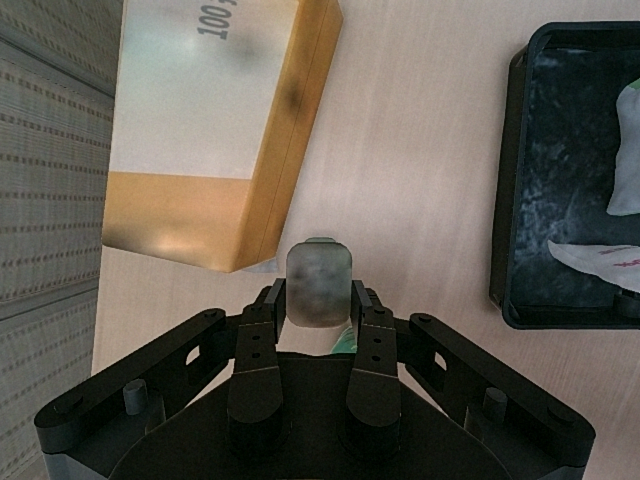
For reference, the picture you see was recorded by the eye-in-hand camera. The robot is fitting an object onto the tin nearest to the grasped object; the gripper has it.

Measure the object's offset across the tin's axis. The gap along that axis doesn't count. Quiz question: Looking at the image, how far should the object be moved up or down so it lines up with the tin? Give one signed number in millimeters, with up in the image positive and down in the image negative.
-12.7 mm
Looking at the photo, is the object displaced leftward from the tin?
No
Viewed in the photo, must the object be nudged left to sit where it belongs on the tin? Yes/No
Yes
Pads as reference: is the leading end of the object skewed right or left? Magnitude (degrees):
Hard to tell from this view: probably between 22 degrees left and 15 degrees right. I'd look again from closer, or from another side.
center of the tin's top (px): (319, 262)
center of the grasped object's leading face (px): (318, 284)
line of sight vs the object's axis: 18 degrees
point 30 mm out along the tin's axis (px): (319, 268)
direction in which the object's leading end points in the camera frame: [0.01, -0.13, 0.99]
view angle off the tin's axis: 13 degrees
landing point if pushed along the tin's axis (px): (321, 250)
